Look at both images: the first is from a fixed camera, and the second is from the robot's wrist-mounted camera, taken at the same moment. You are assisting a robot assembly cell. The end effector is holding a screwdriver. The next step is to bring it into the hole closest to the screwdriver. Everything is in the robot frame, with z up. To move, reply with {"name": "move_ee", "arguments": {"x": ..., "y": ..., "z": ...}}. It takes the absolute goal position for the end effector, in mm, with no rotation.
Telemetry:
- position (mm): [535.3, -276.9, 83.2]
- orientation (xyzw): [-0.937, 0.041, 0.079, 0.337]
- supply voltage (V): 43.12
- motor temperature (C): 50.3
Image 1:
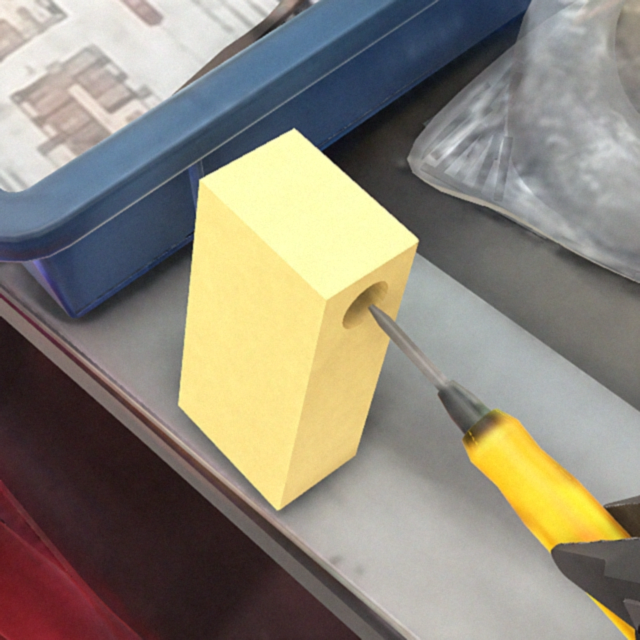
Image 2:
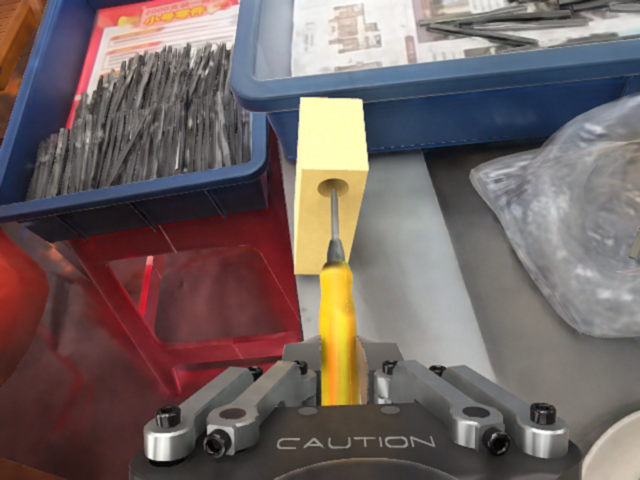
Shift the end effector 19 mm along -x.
{"name": "move_ee", "arguments": {"x": 516.3, "y": -276.9, "z": 83.2}}
